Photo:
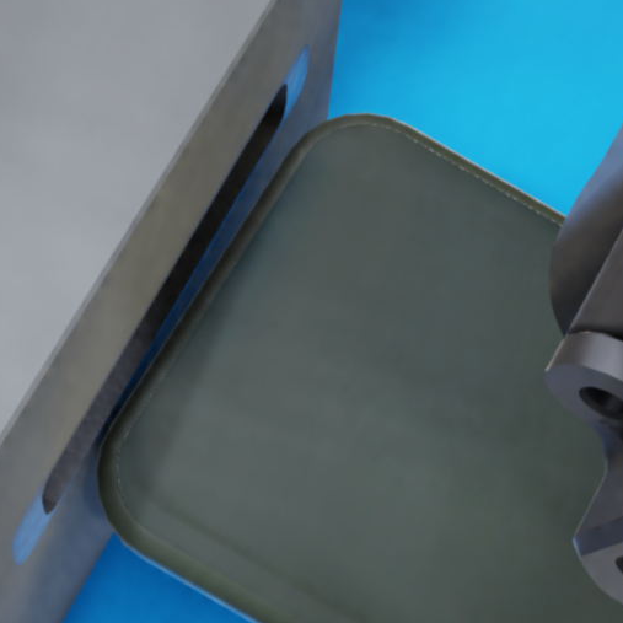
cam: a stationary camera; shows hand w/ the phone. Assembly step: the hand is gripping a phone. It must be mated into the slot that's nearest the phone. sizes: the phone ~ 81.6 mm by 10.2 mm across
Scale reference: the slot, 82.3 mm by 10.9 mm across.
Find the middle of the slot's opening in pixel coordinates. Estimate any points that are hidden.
(174, 285)
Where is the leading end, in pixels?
(202, 288)
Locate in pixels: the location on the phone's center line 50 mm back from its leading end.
(479, 449)
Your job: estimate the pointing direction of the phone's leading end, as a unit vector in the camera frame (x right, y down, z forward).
[-0.86, -0.50, 0.00]
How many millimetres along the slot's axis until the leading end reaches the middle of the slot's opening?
3.6 mm
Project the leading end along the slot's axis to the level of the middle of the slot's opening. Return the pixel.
(181, 279)
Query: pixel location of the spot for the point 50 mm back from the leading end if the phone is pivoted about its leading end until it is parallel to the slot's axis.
(495, 417)
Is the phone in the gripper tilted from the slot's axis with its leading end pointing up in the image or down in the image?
Up
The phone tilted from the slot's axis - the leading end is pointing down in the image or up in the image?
Up
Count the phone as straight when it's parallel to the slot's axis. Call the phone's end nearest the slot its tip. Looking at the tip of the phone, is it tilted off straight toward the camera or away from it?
Toward
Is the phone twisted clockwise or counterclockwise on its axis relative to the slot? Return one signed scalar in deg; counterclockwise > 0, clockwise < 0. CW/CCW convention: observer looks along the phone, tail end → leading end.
10
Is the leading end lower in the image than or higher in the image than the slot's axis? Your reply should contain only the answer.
Higher
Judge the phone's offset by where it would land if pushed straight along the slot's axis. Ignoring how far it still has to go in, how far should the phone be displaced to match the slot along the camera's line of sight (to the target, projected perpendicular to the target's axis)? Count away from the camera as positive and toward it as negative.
-2.7 mm
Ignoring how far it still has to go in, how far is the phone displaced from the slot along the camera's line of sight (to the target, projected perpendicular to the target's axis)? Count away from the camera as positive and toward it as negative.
+2.7 mm
